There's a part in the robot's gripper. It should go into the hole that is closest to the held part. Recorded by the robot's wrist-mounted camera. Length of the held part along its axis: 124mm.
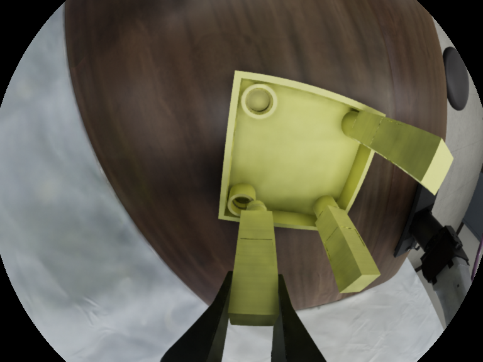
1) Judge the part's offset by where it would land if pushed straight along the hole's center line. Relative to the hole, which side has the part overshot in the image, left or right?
Right
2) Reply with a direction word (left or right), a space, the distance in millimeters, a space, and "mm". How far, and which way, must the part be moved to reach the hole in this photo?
left 16.4 mm
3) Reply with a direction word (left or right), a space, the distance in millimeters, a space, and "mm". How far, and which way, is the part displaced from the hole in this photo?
right 16.4 mm
